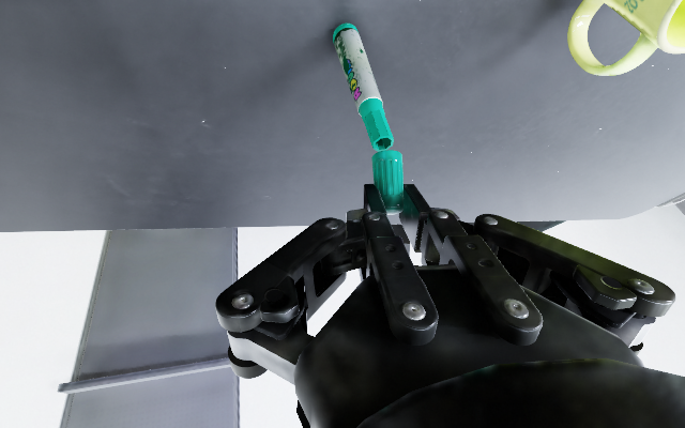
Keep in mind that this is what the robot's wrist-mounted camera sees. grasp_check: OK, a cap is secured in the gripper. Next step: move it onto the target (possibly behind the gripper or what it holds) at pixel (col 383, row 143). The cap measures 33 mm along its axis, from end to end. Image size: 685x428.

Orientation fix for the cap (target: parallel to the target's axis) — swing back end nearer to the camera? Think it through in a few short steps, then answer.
If it were straight, the cap would be seen about 52° from end-on
It's seen about 65° from end-on
Its back end leans 65 - 52 = 13° further from the camera, so its leading end points nearer to the camera
Answer: Yes
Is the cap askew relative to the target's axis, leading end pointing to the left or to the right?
Right
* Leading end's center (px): (386, 156)
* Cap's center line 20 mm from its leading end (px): (388, 189)
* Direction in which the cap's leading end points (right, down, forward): [-0.02, -0.97, 0.25]
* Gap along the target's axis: 9.0 mm
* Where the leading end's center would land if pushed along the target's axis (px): (382, 145)
